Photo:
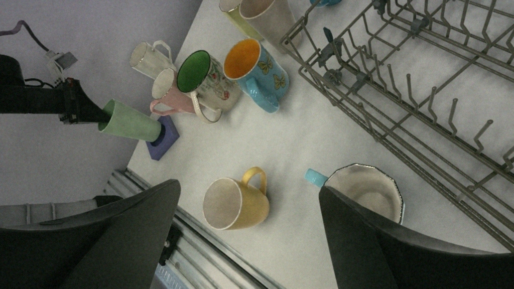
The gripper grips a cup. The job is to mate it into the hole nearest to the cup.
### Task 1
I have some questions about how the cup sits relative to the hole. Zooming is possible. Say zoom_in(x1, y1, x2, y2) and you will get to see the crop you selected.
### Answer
zoom_in(80, 90, 180, 190)
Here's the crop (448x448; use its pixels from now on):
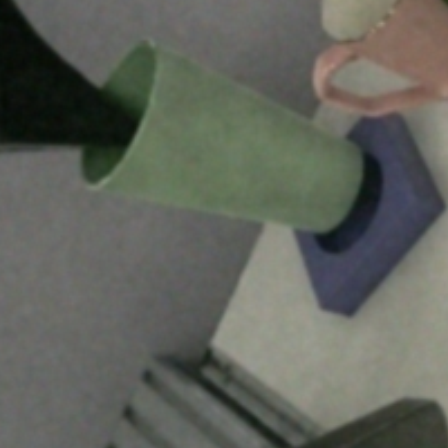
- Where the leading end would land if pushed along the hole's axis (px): (340, 189)
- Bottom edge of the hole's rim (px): (326, 252)
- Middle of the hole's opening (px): (347, 202)

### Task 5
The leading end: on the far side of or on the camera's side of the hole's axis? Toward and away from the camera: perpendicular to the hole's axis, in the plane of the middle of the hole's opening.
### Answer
Far side
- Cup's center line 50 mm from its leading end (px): (260, 161)
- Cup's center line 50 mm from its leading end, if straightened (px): (263, 160)
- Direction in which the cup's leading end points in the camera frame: [0.59, 0.28, 0.75]
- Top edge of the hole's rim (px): (368, 152)
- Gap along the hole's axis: 3.1 mm
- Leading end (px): (336, 188)

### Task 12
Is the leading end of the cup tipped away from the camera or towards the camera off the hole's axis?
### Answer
Towards

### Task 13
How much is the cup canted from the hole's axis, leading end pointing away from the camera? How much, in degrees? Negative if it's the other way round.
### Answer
-4

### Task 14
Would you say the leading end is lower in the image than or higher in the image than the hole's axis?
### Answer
Higher
